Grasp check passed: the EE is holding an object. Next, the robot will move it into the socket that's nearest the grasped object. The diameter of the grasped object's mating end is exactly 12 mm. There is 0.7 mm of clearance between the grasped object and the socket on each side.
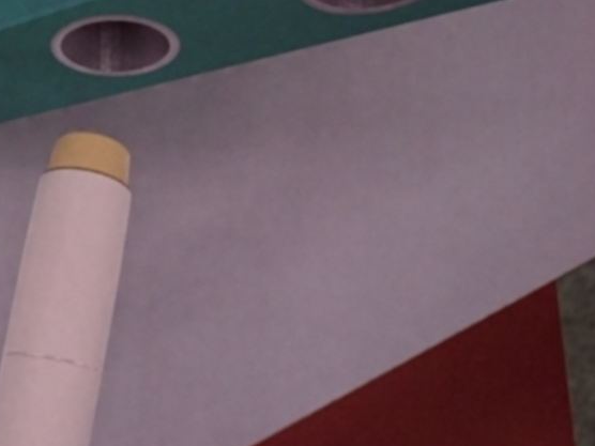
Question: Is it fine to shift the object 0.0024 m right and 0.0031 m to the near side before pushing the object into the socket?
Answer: No. Tilt the object's back end 9° right and 4° to the far side, pivoting on its leading end. Then make that move, and guide it straight in.

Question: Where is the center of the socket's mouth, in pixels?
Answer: (114, 47)

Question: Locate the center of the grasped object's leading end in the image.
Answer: (93, 147)

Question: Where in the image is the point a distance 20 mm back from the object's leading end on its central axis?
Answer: (64, 301)

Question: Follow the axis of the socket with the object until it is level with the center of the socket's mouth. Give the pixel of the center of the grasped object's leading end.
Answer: (94, 59)

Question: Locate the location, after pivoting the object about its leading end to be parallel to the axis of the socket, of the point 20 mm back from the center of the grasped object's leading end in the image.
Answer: (89, 306)
